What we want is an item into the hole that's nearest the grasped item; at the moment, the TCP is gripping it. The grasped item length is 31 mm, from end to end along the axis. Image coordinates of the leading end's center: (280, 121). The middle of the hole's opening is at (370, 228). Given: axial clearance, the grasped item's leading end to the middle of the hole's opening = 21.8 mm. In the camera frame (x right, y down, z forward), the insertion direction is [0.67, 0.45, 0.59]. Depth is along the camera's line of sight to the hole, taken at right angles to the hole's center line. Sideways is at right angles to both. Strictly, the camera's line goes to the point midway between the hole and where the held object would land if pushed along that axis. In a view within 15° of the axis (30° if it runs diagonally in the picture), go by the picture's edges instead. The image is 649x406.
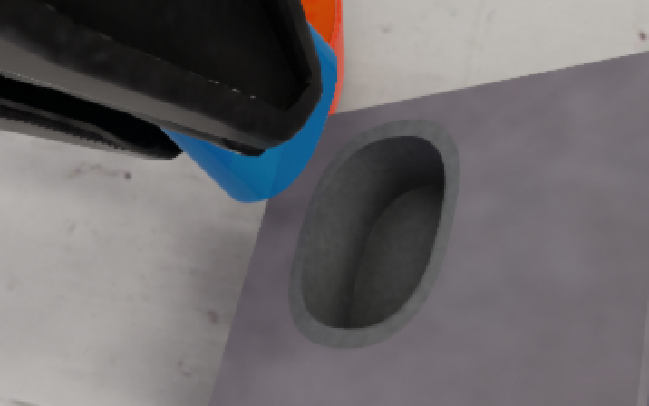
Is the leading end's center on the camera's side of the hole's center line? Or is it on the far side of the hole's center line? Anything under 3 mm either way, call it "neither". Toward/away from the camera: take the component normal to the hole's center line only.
far side
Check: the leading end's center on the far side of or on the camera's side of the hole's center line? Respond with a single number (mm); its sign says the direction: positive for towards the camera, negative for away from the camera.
-6.2
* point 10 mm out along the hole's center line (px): (335, 196)
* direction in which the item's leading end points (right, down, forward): [0.65, 0.49, 0.59]
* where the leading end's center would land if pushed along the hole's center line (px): (359, 197)
